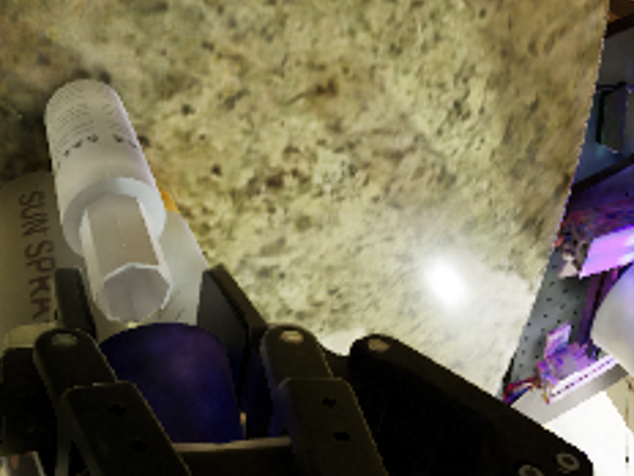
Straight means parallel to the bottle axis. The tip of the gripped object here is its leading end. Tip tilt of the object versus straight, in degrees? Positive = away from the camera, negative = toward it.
-4°
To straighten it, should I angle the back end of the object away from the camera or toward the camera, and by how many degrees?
Toward the camera, 4 degrees
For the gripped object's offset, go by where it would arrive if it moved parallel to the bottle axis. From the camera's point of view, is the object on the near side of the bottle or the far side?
The near side.
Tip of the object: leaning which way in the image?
Right
